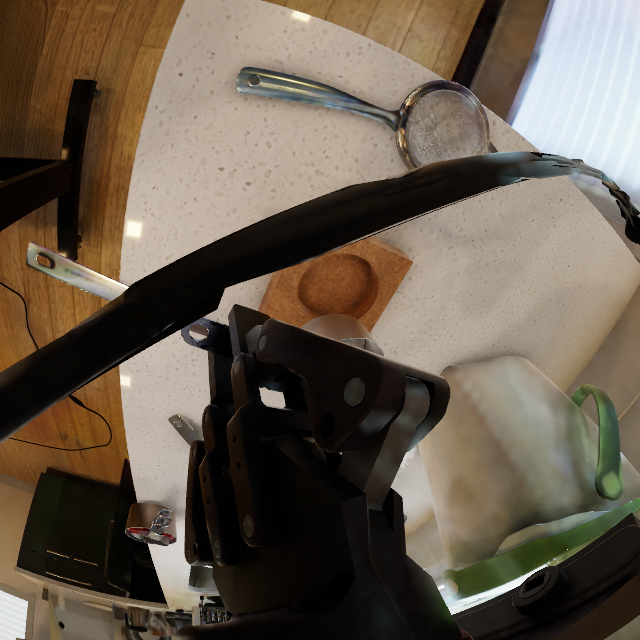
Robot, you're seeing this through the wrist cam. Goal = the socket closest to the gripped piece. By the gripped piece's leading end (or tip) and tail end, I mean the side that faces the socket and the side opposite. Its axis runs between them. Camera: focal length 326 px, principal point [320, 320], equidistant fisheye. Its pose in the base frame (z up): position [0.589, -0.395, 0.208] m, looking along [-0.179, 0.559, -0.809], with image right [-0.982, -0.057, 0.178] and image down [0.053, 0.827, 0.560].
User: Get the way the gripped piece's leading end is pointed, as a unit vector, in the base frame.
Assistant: [0.06, -0.02, -1.00]
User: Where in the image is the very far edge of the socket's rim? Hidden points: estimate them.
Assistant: [349, 323]
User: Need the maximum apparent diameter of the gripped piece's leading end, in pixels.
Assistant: 82 px
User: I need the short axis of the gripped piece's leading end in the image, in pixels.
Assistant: 60 px
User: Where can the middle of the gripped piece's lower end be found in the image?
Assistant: [328, 346]
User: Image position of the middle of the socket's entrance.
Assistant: [338, 292]
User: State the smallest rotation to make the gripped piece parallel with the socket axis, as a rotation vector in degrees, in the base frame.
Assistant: [1, 3, 0]
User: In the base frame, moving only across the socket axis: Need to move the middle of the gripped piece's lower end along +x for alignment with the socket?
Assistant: No
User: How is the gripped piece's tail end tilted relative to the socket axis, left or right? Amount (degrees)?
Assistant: Right, 2°
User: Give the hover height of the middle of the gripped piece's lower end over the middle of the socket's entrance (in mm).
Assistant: 32.1 mm
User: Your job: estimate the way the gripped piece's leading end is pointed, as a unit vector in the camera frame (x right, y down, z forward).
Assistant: [-0.23, -0.58, 0.78]
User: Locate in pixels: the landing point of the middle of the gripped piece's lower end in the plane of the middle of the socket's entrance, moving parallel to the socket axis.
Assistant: [319, 318]
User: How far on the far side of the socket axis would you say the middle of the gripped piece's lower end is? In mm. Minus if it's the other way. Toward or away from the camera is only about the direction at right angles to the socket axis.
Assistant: 14.3
